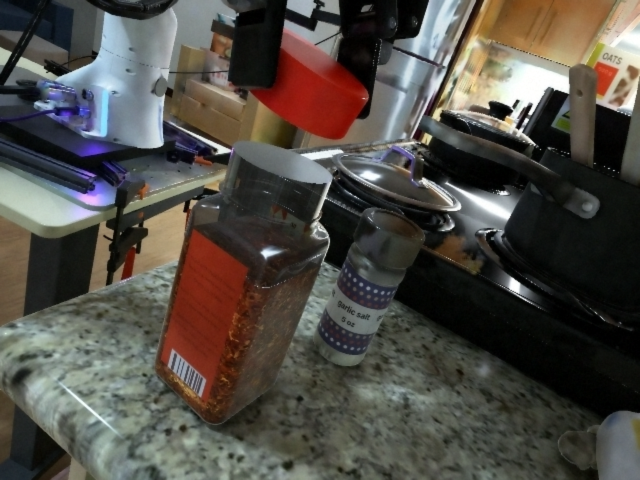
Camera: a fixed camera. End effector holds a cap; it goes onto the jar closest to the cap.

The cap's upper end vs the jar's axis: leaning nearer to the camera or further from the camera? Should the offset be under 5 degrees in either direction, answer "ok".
Nearer

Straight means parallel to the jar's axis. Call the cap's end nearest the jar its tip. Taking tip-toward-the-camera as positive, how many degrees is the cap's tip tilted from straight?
-9 degrees

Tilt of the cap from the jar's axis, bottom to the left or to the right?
Left

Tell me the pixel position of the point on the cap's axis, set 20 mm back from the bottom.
(316, 64)

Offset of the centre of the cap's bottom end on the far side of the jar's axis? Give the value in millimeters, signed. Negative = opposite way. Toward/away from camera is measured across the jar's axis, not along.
-0.3

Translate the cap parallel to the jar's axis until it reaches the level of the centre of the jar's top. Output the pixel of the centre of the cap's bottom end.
(276, 158)

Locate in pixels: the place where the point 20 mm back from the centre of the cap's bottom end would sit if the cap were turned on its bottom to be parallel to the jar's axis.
(307, 58)

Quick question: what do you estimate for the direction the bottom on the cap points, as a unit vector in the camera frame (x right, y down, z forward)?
[-0.52, 0.70, 0.49]

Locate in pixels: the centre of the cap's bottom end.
(293, 103)

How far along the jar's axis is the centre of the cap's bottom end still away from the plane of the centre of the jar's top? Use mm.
26.7 mm
